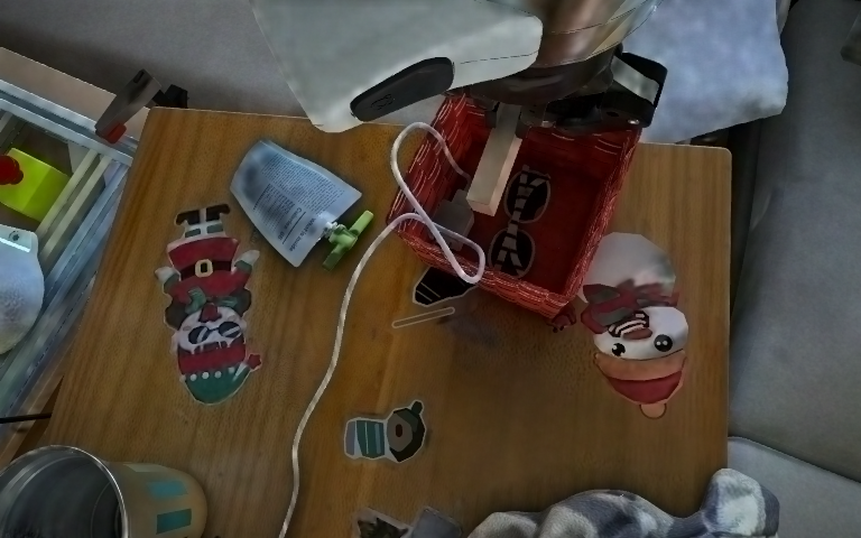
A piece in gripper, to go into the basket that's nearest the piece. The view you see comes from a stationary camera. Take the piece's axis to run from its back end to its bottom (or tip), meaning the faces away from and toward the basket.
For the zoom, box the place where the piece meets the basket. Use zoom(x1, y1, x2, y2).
zoom(300, 0, 720, 420)
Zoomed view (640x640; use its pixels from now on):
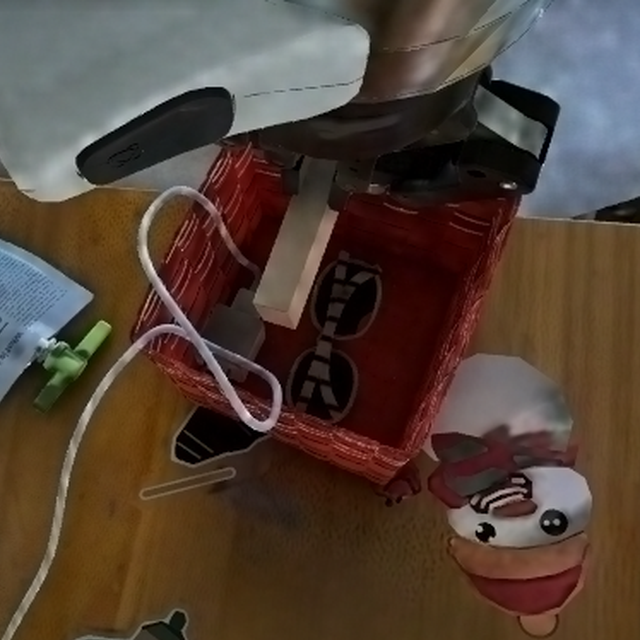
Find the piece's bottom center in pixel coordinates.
(309, 242)
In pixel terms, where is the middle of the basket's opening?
(323, 273)
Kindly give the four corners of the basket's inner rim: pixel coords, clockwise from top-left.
(247, 113), (518, 199), (412, 458), (130, 347)
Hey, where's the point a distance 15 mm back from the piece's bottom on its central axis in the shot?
(305, 228)
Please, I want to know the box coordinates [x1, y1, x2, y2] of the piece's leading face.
[262, 156, 356, 330]
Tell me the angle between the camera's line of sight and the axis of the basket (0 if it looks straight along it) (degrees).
25°
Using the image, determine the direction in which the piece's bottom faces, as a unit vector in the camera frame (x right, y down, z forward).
[0.23, 0.17, 0.96]
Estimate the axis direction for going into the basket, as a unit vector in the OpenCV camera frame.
[0.12, 0.29, 0.95]
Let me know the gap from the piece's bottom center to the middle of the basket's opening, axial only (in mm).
16.2 mm
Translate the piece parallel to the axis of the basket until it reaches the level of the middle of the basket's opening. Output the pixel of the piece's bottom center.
(310, 259)
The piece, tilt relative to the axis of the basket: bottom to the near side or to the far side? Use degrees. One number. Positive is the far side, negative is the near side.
7
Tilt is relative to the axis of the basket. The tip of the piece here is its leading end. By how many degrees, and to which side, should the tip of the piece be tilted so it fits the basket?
6° to the left
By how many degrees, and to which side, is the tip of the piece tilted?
6° to the right
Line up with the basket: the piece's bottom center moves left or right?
Right
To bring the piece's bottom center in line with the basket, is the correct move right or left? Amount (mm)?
Right, 5.9 mm
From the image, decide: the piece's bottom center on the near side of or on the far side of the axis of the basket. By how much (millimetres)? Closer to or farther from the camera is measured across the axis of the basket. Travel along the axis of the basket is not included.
Far side, 6.9 mm
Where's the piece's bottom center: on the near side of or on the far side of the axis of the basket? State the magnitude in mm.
Far side, 6.9 mm
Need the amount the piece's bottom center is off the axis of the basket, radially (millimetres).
9.1 mm
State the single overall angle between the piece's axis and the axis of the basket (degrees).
9°
